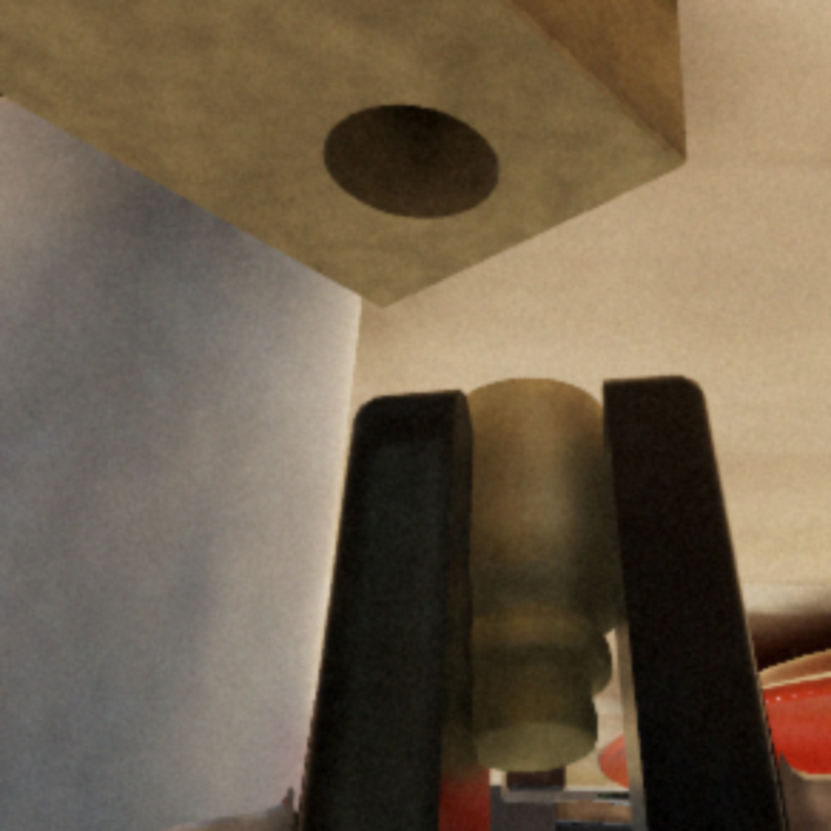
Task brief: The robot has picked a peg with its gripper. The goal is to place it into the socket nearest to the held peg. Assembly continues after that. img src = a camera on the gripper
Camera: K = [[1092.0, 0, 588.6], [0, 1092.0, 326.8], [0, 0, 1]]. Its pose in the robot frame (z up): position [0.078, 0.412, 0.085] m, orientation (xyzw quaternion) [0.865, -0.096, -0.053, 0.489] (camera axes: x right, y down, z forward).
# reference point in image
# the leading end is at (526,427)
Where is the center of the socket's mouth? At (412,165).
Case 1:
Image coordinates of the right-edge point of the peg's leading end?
(612,429)
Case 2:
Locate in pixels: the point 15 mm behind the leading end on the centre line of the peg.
(531,605)
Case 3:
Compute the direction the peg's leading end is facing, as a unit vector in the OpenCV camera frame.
[-0.06, -0.75, 0.66]
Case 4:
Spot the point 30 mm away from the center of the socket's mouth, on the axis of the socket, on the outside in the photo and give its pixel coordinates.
(379,480)
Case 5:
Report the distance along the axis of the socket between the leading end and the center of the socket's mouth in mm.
25.3 mm
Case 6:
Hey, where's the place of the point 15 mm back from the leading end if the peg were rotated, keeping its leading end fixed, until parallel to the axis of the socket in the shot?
(520,621)
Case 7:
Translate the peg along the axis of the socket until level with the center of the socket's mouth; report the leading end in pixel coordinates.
(534,170)
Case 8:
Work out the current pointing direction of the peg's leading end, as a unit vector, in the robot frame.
[-0.10, -0.17, -0.98]
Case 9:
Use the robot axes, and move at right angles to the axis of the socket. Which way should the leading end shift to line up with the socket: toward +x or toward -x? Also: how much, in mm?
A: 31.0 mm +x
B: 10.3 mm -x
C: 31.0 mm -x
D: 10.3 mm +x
B
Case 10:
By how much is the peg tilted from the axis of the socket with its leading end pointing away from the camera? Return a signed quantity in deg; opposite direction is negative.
11.0
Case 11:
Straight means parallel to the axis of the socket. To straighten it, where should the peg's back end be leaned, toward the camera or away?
It should be leaned away from the camera.
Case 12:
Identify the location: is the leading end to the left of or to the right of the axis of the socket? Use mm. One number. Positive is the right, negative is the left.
10.7
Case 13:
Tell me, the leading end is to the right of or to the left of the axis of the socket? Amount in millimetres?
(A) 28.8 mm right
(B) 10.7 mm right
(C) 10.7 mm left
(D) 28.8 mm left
B
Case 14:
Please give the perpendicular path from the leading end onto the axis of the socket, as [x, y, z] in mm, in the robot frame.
[-10.3, 3.1, 0.0]
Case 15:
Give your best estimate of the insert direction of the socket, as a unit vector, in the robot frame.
[0.00, 0.00, -1.00]
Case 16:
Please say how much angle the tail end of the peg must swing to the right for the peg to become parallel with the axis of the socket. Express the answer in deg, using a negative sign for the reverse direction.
-2.0
